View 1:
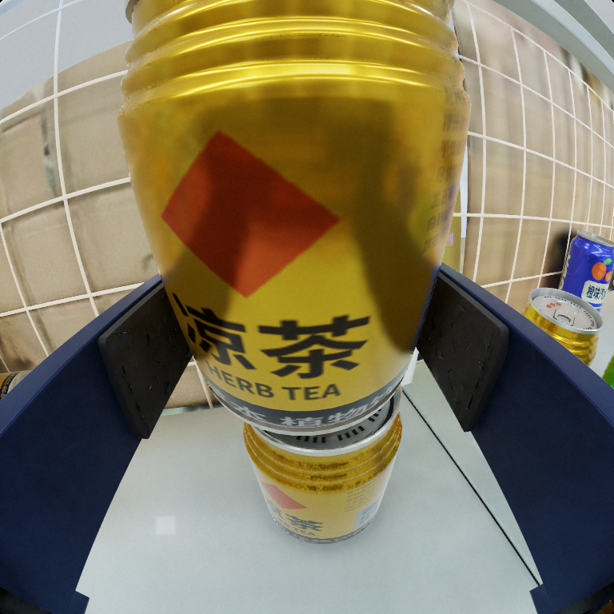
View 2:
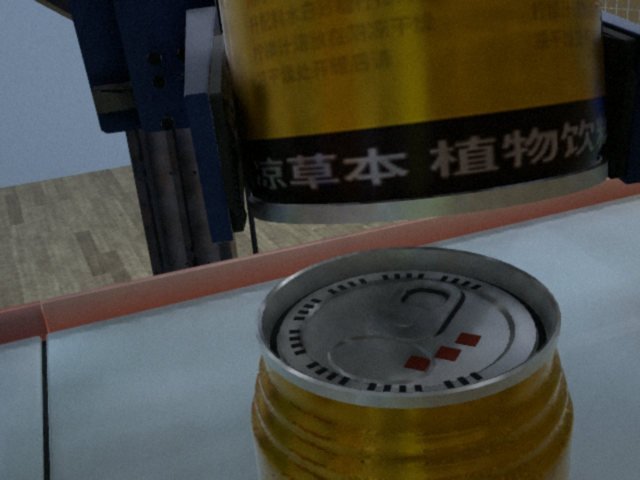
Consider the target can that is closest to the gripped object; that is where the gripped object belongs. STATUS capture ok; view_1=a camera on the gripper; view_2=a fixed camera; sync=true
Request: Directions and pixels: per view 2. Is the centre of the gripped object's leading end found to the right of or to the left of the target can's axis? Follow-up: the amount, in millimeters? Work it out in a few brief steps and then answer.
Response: Leading end at (422, 190), target can at (403, 306)
Gap along the axis ≈ 22.5 mm
Pushed straight on, it lands at (425, 296)
Its miss has a component of 22.1 px to the right
Scale that way ≈ 5.08 px/mm
Offset = 22.1 / 5.08 = 4.4 mm
So: 4.4 mm right

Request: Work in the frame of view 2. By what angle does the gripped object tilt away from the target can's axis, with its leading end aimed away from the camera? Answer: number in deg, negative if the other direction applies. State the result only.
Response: -12

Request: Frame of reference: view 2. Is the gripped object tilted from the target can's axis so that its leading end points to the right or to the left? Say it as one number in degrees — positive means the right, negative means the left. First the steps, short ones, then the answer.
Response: Leading end at (422, 190)
30 mm back along its center line: (405, 26)
If it were straight, that would be at (417, 25)
The difference has a component of 11.4 px to the left
At about 5.73 px/mm, that's 11.4 / 5.73 = 2.0 mm
Its back end leans asin(2.0 / 30) = 4° that way, so its leading end points to the right
So: 4

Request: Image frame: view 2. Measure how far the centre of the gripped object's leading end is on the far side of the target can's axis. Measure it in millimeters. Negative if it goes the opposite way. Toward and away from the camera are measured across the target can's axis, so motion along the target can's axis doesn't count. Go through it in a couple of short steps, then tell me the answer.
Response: View 2: leading end at (422, 190), target can at (403, 306)
View 1: leading end at (304, 339), target can at (321, 384)
Let g be the gap along the axis, d the offset away from view 2's camera, and s the offset to the right in view 2
s ≈ 4.4 mm
In view 2 it looks 21.5 mm out along the axis: 0.88 g + 0.48 d - 0.01 s = 21.5
In view 1 it looks 14.3 mm out along the axis: 0.73 g - 0.68 d + 0.12 s = 14.3
Solving: g = 22.4 mm, d = 3.8 mm
So: 3.8
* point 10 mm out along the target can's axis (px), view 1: (321, 363)
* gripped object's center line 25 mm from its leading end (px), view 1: (301, 273)
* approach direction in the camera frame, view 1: [0.05, 0.88, 0.47]
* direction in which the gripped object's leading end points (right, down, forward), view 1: [0.03, 0.75, 0.66]
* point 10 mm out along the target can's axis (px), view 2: (401, 259)
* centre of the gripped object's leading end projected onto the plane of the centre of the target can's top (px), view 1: (307, 391)

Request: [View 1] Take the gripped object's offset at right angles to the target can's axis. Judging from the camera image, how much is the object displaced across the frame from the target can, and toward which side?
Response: 5.1 mm toward the left
